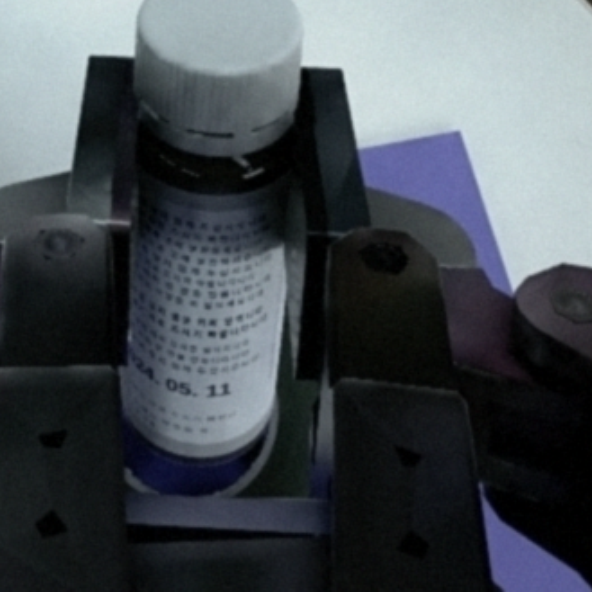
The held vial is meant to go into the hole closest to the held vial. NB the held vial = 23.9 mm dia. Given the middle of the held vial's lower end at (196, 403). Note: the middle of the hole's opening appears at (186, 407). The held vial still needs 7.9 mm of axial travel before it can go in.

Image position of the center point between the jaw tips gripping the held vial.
(211, 121)
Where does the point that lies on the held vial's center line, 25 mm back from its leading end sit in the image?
(203, 298)
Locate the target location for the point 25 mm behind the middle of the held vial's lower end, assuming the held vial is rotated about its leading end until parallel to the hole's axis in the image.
(197, 372)
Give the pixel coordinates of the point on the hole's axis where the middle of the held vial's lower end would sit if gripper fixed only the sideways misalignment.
(186, 398)
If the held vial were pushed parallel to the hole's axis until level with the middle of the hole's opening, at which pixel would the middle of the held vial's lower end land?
(196, 411)
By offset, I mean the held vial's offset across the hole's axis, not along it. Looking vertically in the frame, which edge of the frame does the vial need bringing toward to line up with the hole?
The top edge
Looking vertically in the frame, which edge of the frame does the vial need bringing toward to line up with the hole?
The top edge
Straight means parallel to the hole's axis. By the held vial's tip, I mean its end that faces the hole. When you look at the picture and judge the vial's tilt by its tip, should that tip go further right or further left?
The tip should go further right.
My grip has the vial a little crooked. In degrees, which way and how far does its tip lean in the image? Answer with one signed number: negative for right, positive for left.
3°
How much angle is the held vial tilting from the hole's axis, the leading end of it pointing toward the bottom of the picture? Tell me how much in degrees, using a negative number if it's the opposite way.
26
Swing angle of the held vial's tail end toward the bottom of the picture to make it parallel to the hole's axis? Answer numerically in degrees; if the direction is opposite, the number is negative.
26
